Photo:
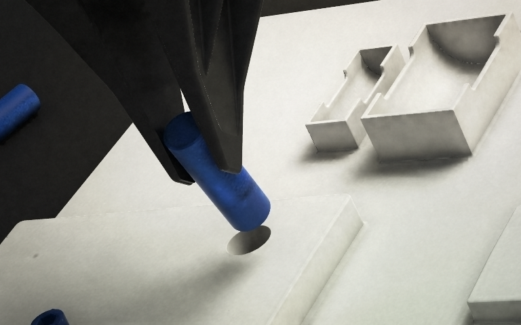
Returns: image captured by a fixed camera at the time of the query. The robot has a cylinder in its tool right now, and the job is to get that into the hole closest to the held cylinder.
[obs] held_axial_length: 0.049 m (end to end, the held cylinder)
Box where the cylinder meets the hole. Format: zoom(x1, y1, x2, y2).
zoom(100, 5, 420, 325)
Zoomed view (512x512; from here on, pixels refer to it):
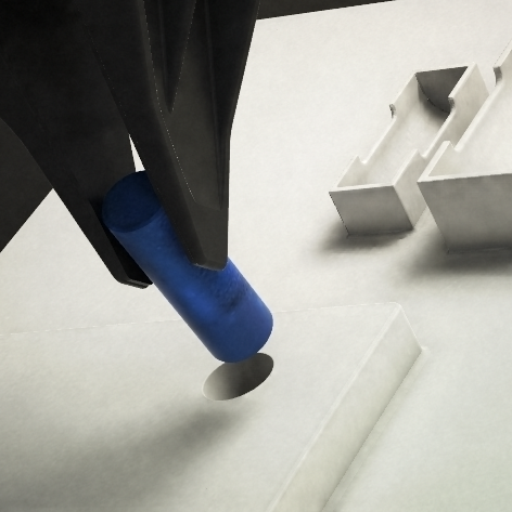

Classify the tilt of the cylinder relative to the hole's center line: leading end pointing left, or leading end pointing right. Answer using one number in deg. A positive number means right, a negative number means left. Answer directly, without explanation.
9

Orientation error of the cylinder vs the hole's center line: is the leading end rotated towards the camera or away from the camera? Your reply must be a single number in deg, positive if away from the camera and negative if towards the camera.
18

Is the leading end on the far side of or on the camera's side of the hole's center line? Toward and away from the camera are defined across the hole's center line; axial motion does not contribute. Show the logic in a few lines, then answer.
Leading end at (241, 333), hole at (237, 376)
Gap along the axis ≈ 14.6 mm
Pushed straight in, it lands at (267, 387)
Its miss has a component of 23.0 px towards the camera
Scale that way ≈ 2.24 px/mm
Offset = 23.0 / 2.24 = 10.3 mm
Final answer: camera's side

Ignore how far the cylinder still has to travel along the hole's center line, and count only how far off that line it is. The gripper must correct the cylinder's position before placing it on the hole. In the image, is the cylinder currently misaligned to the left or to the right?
To the right

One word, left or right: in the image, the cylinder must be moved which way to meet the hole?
left

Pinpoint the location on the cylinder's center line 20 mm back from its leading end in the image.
(198, 280)

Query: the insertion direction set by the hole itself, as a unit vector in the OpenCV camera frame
[0.38, 0.81, 0.45]

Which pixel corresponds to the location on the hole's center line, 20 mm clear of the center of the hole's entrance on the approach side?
(202, 302)
